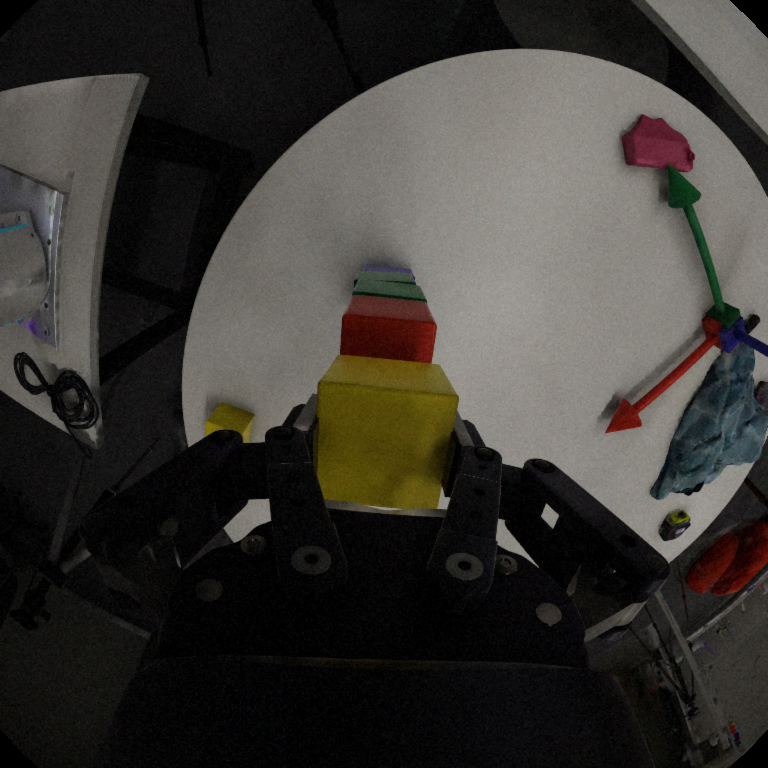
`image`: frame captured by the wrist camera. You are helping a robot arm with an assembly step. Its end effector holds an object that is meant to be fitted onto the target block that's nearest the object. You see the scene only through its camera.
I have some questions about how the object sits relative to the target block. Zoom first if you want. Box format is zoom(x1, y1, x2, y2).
zoom(250, 260, 530, 540)
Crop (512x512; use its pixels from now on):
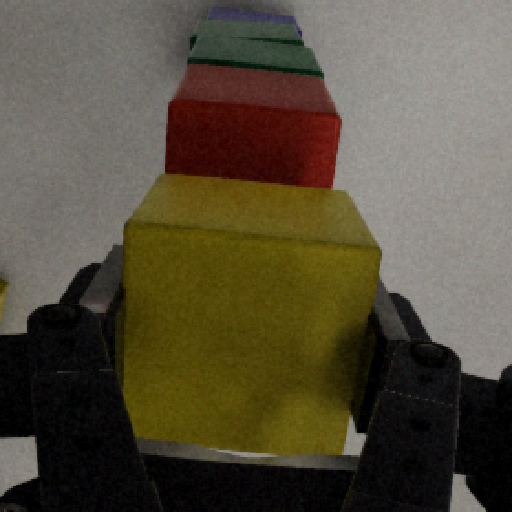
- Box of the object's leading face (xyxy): [147, 170, 350, 360]
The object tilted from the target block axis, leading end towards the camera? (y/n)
No
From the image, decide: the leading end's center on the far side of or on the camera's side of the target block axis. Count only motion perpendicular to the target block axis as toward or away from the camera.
Far side
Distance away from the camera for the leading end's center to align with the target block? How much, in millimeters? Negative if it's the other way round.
-13.6
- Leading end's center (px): (244, 270)
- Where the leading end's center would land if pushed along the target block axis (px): (245, 227)
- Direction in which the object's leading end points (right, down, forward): [0.00, -0.28, 0.96]
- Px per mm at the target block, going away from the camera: 3.1
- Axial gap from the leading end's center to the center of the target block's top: 25.7 mm
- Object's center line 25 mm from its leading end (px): (244, 307)
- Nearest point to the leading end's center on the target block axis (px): (246, 225)
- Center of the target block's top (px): (247, 186)
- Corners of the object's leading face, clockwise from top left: (157, 170), (350, 190), (323, 360), (147, 343)
